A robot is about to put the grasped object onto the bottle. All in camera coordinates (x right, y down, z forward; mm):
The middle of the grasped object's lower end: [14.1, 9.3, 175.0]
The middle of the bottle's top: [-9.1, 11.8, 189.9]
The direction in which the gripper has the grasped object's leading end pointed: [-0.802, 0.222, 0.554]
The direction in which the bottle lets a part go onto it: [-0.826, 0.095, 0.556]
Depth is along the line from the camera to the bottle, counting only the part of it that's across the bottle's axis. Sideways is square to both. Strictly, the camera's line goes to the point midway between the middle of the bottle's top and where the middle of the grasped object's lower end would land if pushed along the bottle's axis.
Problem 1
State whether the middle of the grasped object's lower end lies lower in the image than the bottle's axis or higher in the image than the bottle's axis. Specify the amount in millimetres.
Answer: lower, 0.1 mm

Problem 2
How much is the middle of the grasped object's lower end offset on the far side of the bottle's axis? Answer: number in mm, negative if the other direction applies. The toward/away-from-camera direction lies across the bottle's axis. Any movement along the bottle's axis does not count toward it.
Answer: 0.6

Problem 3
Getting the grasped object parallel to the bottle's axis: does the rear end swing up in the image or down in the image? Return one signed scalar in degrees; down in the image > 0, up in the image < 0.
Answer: 7.4

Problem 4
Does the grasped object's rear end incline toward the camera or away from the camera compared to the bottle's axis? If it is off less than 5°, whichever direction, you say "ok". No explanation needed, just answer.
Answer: ok
